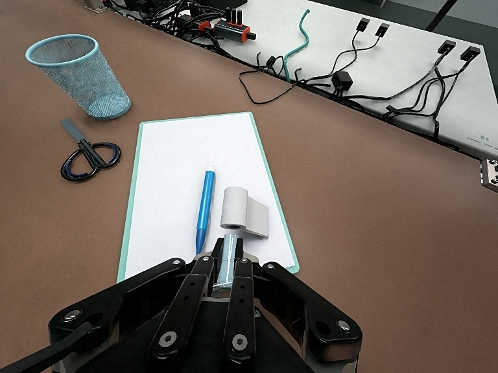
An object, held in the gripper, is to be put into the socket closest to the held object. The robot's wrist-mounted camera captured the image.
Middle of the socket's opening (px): (233, 227)
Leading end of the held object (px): (231, 235)
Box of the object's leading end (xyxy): [224, 233, 239, 237]
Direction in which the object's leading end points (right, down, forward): [0.06, -0.84, 0.54]
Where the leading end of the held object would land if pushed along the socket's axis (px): (232, 226)
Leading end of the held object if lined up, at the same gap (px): (232, 236)

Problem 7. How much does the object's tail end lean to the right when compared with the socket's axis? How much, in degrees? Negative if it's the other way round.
-2

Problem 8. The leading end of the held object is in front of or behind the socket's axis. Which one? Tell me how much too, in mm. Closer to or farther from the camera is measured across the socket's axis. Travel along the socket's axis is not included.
Can't tell exactly from this view: probably between 10.0 mm in front and 10.0 mm behind. I'd look again from closer, or from another side.
